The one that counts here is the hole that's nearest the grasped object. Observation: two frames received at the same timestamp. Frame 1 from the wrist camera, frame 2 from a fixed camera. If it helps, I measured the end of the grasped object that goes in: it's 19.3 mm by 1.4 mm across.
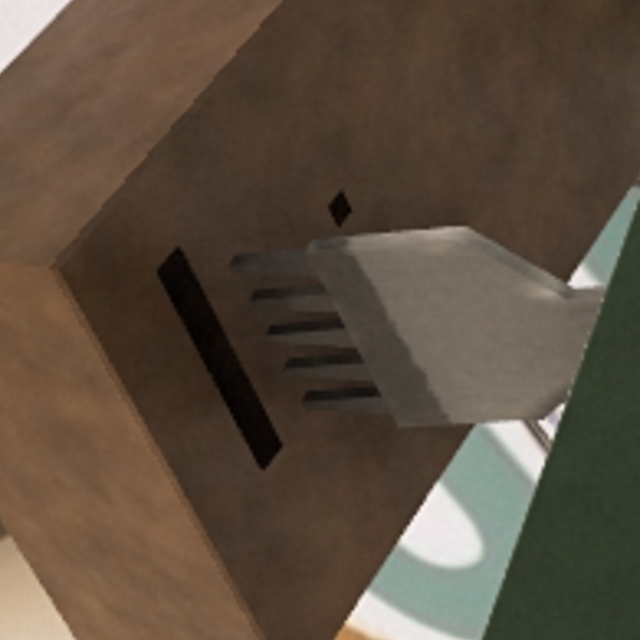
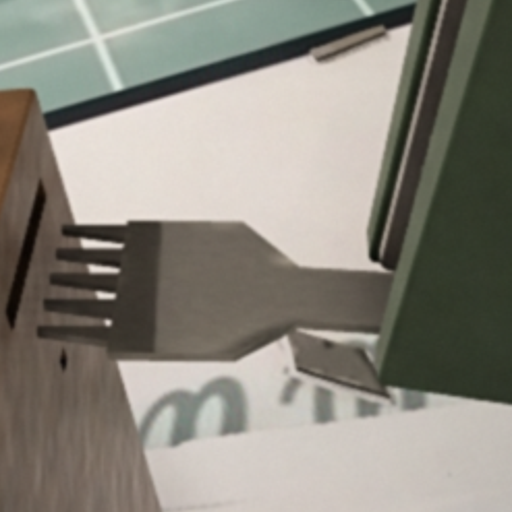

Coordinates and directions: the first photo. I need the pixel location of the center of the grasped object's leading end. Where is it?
(266, 334)
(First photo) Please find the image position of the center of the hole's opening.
(221, 362)
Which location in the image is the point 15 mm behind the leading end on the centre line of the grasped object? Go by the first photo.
(433, 328)
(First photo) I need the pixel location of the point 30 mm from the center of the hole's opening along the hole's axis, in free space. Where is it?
(553, 399)
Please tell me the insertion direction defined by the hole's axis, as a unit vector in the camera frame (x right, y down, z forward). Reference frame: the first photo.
[-0.81, -0.05, 0.58]
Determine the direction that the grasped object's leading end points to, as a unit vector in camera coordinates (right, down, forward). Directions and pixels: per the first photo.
[-0.86, 0.06, 0.51]
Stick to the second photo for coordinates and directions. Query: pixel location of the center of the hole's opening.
(27, 250)
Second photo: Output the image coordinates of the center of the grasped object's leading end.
(47, 279)
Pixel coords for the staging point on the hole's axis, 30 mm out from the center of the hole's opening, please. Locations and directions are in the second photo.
(302, 243)
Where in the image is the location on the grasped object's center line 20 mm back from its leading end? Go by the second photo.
(228, 290)
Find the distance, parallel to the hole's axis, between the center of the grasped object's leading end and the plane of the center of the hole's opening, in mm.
2 mm
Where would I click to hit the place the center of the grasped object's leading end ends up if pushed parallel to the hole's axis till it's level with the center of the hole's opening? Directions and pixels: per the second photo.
(34, 279)
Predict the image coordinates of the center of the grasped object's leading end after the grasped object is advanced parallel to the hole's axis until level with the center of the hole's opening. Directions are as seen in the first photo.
(251, 332)
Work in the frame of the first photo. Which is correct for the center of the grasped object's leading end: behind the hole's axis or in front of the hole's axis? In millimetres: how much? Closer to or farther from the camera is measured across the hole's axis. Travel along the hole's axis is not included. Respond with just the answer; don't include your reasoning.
3 mm behind
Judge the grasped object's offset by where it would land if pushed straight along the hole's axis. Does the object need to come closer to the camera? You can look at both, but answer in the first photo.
Yes.
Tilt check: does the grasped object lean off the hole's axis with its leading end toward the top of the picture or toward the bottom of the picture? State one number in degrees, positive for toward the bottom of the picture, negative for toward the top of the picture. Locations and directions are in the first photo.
7
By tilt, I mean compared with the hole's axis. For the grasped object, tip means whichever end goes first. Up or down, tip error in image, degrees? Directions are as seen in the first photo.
Down 7°
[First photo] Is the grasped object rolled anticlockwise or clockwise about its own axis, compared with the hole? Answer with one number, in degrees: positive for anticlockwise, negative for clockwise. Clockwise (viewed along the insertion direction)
3
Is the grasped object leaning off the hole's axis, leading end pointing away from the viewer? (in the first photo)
No
